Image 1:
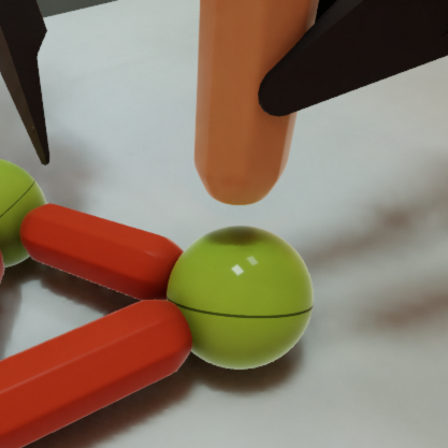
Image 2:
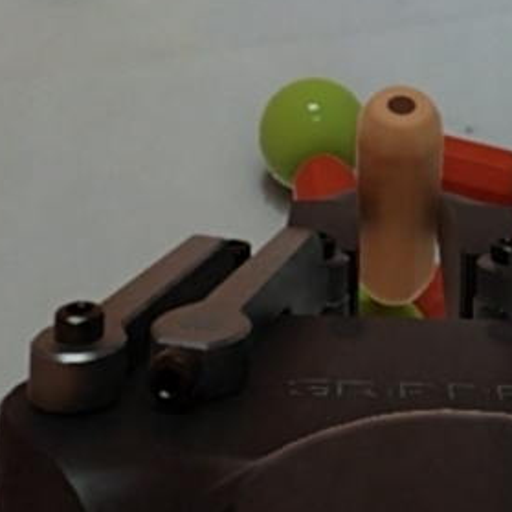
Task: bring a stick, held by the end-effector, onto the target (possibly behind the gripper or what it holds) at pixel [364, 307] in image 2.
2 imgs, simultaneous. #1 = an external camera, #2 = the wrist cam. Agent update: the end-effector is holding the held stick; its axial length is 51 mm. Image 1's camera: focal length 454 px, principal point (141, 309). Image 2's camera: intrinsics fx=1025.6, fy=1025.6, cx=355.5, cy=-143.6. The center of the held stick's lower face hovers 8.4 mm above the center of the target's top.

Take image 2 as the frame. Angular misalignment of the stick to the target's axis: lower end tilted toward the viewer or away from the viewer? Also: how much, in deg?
2 degrees away
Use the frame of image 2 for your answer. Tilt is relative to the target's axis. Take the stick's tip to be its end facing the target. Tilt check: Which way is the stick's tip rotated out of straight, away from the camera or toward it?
The tip is rotated 2° away from the camera.
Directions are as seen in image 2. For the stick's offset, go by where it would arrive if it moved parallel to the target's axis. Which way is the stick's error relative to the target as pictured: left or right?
Right
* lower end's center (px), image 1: (236, 191)
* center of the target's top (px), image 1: (243, 240)
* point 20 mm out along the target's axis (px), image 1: (252, 153)
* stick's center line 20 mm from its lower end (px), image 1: (248, 92)
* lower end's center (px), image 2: (392, 283)
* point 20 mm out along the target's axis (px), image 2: (365, 240)
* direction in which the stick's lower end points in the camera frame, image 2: [-0.02, 0.90, 0.44]
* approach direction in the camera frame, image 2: [-0.01, 0.92, 0.40]
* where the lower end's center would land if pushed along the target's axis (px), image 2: (392, 310)
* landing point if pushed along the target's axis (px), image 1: (234, 223)
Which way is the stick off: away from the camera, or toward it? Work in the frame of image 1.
away
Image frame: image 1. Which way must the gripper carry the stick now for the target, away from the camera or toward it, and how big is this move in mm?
Toward the camera, 6.0 mm.
